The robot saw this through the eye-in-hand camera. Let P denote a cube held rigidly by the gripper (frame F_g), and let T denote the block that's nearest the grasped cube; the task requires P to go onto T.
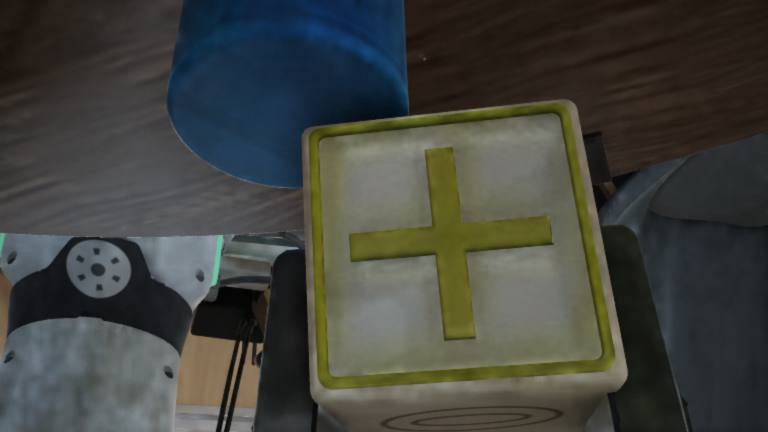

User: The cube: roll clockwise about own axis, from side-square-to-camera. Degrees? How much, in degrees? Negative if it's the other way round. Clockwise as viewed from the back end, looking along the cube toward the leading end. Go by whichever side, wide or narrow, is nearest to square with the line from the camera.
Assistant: -1.6
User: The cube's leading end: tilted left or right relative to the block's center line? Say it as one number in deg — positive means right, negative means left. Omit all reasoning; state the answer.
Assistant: -0.9
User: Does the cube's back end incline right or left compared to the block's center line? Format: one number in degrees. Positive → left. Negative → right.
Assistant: -0.9
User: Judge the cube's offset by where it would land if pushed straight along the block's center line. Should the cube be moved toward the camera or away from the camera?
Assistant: toward the camera
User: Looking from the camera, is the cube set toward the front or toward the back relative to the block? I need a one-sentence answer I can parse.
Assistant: It is set toward the back.
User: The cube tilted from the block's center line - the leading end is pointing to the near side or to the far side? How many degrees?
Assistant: 9.0° to the near side
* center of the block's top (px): [289, 122]
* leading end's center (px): [443, 172]
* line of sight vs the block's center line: 49.8°
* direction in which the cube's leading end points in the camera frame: [-0.03, -0.91, 0.41]
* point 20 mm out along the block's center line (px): [280, 263]
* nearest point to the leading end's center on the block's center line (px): [286, 156]
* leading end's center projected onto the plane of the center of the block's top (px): [440, 138]
